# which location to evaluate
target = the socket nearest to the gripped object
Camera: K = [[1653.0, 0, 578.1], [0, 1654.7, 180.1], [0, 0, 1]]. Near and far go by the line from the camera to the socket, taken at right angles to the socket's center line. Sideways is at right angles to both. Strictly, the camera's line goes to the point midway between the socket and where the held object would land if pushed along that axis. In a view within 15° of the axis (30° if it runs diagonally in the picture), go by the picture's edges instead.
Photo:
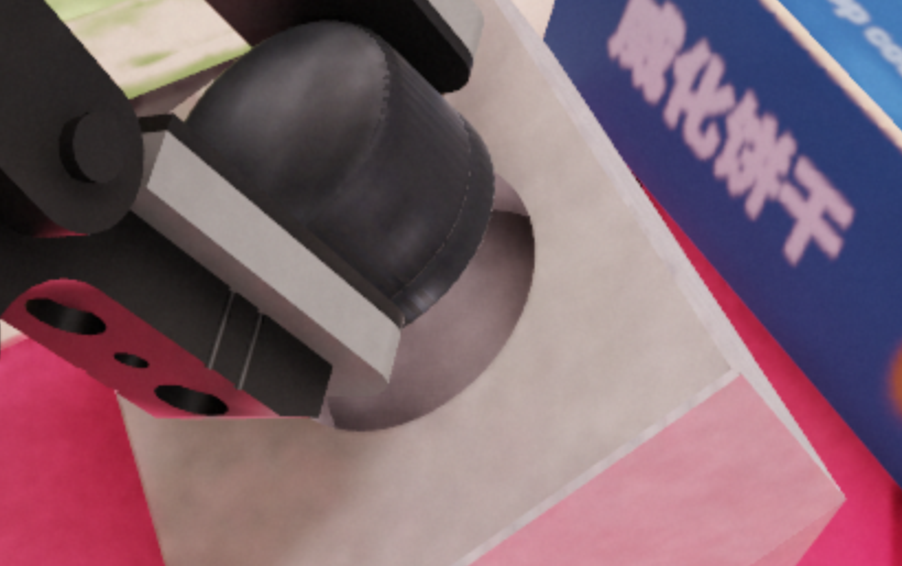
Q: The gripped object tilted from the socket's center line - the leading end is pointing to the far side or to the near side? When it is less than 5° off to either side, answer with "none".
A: none
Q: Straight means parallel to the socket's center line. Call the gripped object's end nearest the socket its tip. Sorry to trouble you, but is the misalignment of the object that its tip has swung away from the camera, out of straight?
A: No
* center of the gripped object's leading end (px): [379, 229]
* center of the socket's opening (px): [398, 289]
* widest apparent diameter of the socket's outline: 308 px
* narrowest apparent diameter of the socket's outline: 221 px
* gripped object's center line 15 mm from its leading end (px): [290, 151]
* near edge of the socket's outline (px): [484, 371]
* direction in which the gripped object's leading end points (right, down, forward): [0.48, 0.51, 0.71]
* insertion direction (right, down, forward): [0.43, 0.52, 0.74]
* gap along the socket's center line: 8.1 mm
